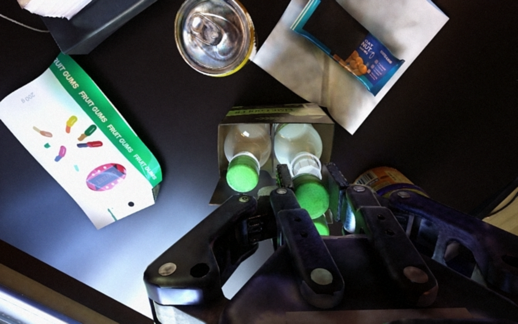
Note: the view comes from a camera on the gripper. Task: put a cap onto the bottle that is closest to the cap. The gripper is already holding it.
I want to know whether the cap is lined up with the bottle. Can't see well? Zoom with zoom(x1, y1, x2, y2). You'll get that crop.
zoom(250, 130, 350, 230)
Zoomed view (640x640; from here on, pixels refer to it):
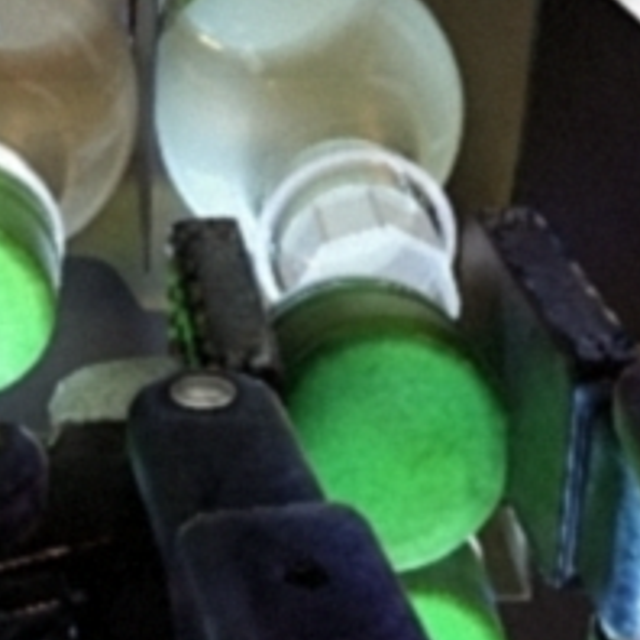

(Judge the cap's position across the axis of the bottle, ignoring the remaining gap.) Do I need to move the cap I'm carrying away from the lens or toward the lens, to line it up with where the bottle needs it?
I need to move it away from the lens.

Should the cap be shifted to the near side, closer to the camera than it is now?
No

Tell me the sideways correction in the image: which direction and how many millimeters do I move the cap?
Right, 5.7 mm

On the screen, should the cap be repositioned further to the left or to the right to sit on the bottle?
It should be repositioned further to the right.

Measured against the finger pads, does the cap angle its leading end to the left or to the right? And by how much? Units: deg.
0.1° left

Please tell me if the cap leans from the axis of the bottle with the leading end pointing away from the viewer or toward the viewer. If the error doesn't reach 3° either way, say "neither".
away

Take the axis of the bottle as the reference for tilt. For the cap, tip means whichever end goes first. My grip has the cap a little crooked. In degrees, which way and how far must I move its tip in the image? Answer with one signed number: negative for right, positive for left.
-5.3°

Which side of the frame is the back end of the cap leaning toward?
Right
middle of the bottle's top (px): [375, 303]
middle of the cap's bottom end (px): [350, 395]
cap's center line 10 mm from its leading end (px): [368, 425]
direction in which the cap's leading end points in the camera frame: [0.00, -0.18, 0.98]
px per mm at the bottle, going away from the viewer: 7.4
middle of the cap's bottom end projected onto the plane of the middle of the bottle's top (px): [313, 265]
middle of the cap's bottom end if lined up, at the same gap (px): [422, 438]
